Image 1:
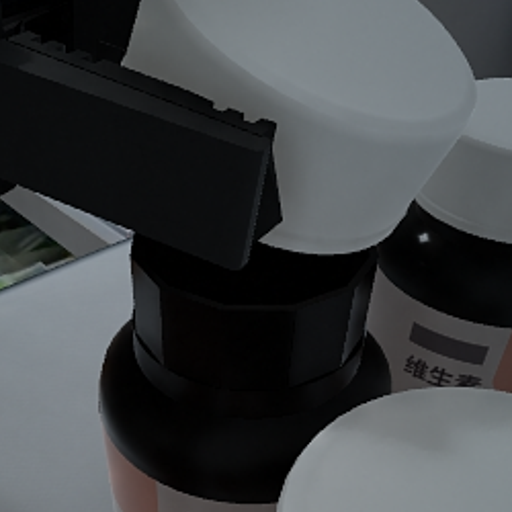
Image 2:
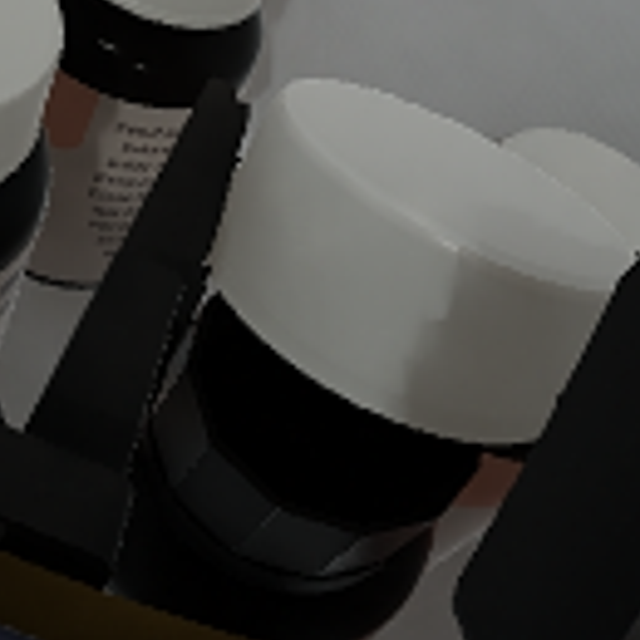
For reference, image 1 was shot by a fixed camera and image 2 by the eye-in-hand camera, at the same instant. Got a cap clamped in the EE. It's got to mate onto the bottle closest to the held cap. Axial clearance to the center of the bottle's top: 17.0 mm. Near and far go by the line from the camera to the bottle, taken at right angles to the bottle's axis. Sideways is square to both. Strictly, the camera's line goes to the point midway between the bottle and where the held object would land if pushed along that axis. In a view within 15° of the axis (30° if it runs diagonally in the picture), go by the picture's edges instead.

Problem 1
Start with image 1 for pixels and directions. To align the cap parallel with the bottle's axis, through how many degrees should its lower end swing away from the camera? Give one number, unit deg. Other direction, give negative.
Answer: -11
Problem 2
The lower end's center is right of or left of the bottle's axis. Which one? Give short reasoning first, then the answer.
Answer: Lower end at (267, 136), bottle at (251, 239)
Gap along the axis ≈ 17.0 mm
Pushed straight on, it lands at (260, 235)
Its miss has a component of 9.0 px right
Scale that way ≈ 5.89 px/mm
Offset = 9.0 / 5.89 = 1.5 mm
=> Right
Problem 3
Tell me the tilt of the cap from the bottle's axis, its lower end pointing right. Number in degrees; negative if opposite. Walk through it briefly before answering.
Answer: Lower end at (267, 136)
10 mm back along its center line: (296, 77)
If it were straight, that would be at (272, 66)
The difference has a component of 24.6 px right
At about 7.06 px/mm, that's 24.6 / 7.06 = 3.5 mm
Its rear end leans asin(3.5 / 10) = 20° that way, so its lower end points left
=> -20
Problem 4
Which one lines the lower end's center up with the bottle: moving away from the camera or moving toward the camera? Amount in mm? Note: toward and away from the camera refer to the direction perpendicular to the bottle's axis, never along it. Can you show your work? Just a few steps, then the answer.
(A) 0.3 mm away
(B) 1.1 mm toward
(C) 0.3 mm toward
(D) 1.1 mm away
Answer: Image 1: lower end at (267, 136), bottle at (251, 239)
Image 2: lower end at (389, 311), bottle at (343, 389)
Let g be the gap along the axis, d the offset away from image 1's camera, and s the offset to the right in image 1
s ≈ 1.5 mm
In image 1 it looks 15.4 mm out along the axis: 0.87 g + 0.5 d = 15.4
In image 2 it looks 10.8 mm out along the axis: 0.63 g - 0.6 d + 0.49 s = 10.8
Solving: g = 17.1 mm, d = 1.1 mm
=> B
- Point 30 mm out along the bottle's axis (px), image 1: (262, 46)
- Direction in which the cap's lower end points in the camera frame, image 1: [-0.32, 0.52, 0.79]
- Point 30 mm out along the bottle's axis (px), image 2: (455, 258)
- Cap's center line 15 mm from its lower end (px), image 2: (450, 207)
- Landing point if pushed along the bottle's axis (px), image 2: (331, 380)
